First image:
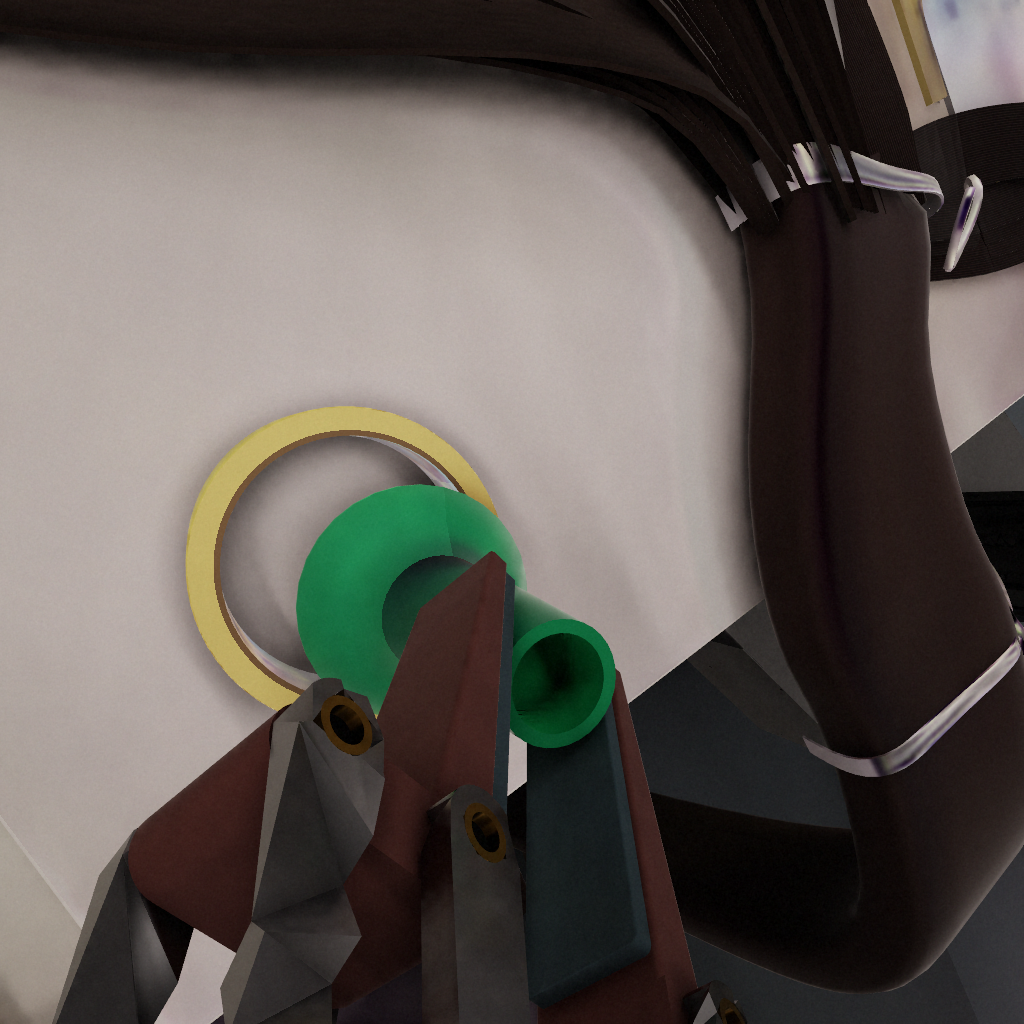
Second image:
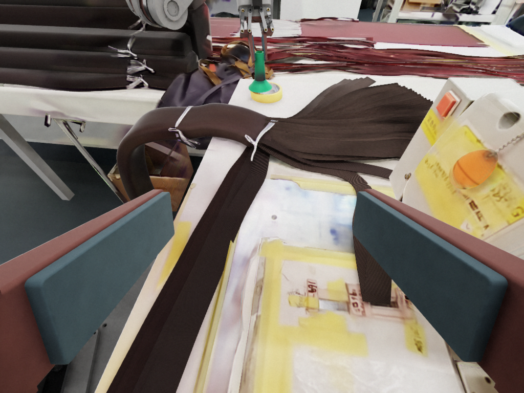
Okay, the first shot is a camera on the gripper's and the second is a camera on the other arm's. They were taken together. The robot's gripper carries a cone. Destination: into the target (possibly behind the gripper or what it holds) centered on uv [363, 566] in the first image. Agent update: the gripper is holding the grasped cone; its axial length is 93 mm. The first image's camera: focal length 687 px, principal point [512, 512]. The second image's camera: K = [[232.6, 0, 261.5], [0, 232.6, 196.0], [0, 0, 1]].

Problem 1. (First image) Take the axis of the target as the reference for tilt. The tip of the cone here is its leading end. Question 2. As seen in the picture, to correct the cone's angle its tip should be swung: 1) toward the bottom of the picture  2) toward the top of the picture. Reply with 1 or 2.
1
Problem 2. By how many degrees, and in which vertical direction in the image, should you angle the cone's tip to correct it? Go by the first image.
3° down
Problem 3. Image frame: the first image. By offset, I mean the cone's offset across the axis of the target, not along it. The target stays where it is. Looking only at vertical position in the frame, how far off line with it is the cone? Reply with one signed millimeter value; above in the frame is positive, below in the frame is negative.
-10.2 mm
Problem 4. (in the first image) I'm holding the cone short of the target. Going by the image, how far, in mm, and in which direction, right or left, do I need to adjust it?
15.2 mm, left
